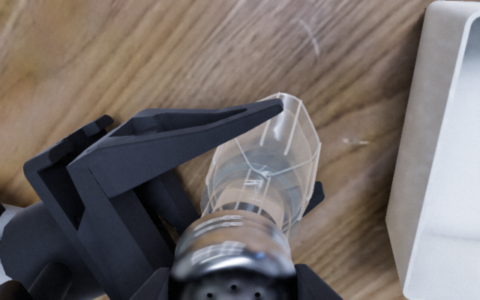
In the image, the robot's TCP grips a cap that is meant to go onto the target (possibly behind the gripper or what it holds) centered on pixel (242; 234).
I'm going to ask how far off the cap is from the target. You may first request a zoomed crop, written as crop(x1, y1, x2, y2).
crop(150, 100, 350, 300)
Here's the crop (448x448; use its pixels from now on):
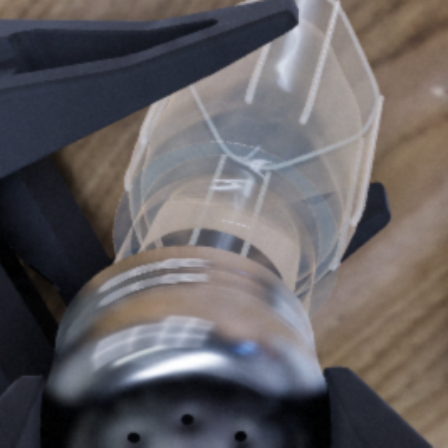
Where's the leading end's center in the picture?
x=185, y=356
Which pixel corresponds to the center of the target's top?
x=206, y=302
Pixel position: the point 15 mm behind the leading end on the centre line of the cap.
x=186, y=439
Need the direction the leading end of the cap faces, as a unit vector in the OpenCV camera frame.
[-0.03, -0.40, 0.92]
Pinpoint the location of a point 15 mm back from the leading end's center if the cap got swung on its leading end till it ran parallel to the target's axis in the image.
x=158, y=436
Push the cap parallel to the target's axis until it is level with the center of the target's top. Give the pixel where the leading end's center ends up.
x=210, y=280
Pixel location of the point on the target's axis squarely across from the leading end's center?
x=180, y=380
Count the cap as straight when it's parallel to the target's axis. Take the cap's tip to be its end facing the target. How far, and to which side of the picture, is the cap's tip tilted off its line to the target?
12° to the left
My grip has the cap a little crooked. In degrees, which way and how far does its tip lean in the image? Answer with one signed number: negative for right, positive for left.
12°
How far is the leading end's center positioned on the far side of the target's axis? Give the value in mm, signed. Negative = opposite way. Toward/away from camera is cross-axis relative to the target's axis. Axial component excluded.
-4
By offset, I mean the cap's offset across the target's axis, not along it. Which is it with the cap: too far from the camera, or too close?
Too close to the camera, 4 mm.
